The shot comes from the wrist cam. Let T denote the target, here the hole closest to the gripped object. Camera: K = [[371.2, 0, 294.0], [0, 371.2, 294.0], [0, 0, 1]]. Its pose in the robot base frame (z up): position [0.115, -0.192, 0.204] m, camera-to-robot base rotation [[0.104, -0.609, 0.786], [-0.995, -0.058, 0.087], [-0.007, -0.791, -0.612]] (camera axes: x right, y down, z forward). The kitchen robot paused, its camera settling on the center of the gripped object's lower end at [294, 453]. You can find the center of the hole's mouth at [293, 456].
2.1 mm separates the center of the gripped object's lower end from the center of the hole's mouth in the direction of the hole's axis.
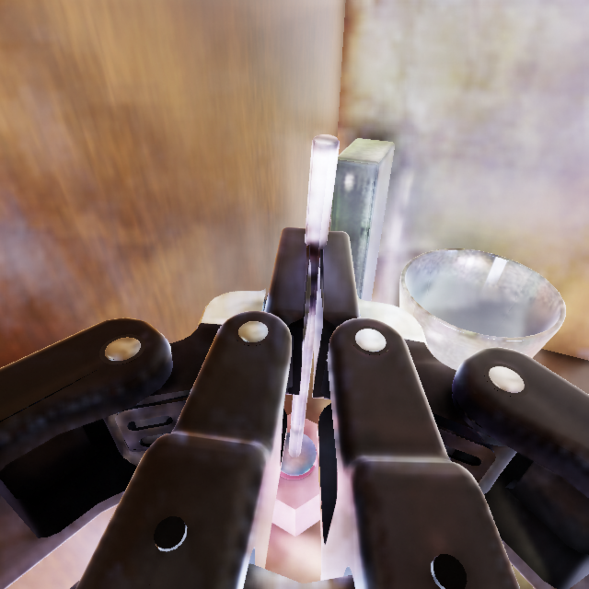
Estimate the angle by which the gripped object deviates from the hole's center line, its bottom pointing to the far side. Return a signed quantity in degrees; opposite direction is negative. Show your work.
Bottom at [294, 453]
50 mm back along its center line: [300, 390]
If it were straight, that would be at [293, 379]
The difference has a component of 10.4 px to the near side
At about 2.29 px/mm, that's 10.4 / 2.29 = 4.5 mm
Its upper end leans asin(4.5 / 50) = 5° that way, so its bottom points to the far side
So: 5
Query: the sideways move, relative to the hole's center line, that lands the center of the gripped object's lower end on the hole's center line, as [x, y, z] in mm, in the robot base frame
[0.1, 0.3, 0.0]
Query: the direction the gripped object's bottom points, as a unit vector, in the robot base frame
[0.08, 0.06, -0.99]
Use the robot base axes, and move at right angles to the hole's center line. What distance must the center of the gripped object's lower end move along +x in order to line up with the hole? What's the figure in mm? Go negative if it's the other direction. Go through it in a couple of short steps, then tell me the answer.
Move right ≈ -0.3 mm, along [0.12, -0.99, 0.00]
Move to the far side ≈ 0.1 mm, along [0.99, 0.12, 0.00]
x: -0.3 × 0.12 + 0.1 × 0.99 = 0.1 mm
So: 0.1
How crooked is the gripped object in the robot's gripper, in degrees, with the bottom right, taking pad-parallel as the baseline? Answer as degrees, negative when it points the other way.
0
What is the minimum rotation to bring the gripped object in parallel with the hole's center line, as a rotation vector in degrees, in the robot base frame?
[-3, 5, 0]
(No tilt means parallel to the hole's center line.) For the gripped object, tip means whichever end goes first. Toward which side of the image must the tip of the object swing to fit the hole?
Right
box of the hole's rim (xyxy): [270, 434, 317, 479]
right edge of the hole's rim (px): [317, 455]
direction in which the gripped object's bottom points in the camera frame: [-0.04, 0.73, 0.68]
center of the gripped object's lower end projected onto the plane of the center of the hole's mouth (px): [294, 456]
